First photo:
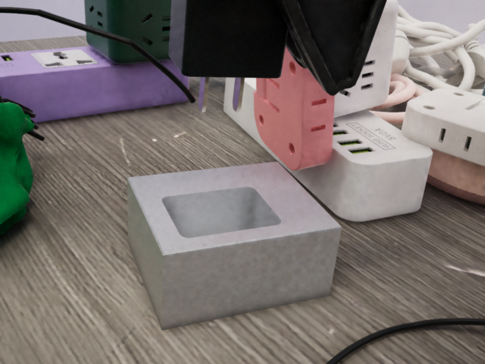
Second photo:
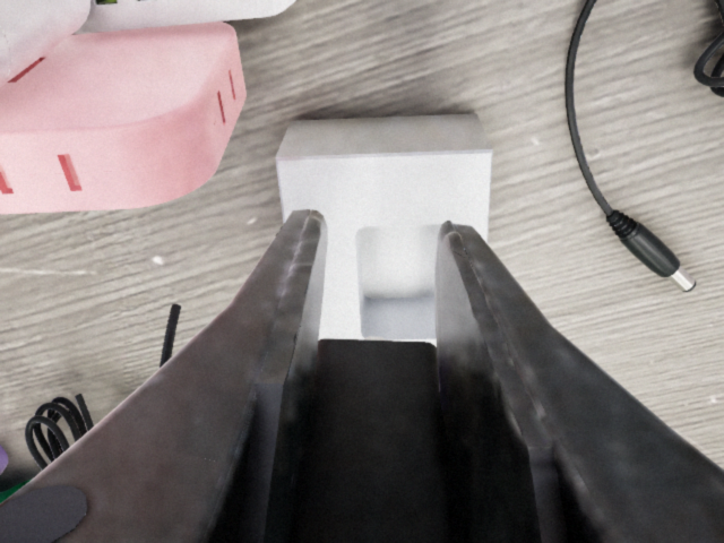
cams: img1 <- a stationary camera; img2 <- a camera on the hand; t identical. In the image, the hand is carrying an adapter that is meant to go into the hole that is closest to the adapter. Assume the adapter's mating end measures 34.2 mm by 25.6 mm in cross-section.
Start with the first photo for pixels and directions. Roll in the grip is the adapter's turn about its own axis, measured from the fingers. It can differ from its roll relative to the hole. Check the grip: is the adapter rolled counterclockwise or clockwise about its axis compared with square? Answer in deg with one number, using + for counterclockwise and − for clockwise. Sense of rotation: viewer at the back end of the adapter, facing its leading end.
1
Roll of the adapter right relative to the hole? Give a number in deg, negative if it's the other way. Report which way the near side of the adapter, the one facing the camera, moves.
-4
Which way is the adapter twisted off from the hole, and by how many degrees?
Clockwise, 4°
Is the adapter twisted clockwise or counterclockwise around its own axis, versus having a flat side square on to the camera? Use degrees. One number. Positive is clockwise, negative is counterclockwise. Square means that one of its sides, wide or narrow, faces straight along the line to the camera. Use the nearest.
-18
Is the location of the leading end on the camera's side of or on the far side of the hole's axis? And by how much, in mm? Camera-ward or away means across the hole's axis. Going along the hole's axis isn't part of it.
9 mm to the far side
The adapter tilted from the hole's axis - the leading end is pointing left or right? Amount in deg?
2° left
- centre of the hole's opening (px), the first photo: (220, 210)
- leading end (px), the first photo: (219, 110)
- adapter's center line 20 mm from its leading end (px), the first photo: (224, 55)
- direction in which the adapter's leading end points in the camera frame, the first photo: [-0.11, 0.89, 0.44]
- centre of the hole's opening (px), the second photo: (409, 285)
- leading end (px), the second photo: (374, 361)
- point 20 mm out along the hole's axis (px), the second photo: (412, 325)
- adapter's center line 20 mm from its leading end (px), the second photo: (373, 417)
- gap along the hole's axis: 35 mm
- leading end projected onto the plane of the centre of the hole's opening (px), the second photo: (375, 283)
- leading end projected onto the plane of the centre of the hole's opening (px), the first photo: (213, 197)
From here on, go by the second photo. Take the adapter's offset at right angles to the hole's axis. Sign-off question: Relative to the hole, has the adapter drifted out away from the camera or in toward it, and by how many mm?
In toward the camera, 1 mm
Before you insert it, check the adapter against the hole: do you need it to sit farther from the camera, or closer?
Farther
